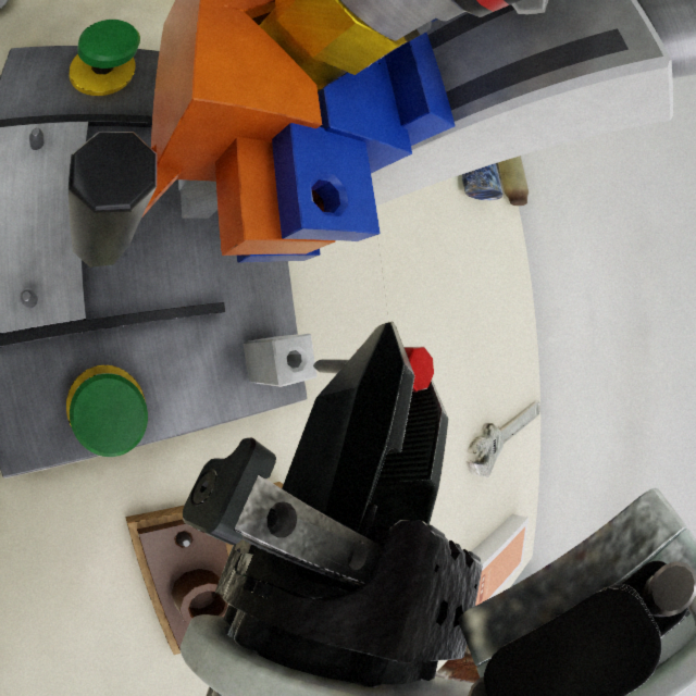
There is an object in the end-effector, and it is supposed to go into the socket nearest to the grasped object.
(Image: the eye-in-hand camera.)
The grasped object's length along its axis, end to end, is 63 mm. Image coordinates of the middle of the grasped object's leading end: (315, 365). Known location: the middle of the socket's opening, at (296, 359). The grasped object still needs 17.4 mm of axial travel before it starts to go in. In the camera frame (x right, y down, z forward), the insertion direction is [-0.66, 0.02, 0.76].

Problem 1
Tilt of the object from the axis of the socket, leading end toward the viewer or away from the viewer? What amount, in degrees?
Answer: away, 1°
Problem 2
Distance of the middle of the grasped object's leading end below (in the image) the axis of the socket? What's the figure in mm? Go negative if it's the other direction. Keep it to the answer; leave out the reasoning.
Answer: +2.9
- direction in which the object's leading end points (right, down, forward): [-0.65, 0.02, 0.76]
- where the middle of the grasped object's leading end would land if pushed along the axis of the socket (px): (295, 365)
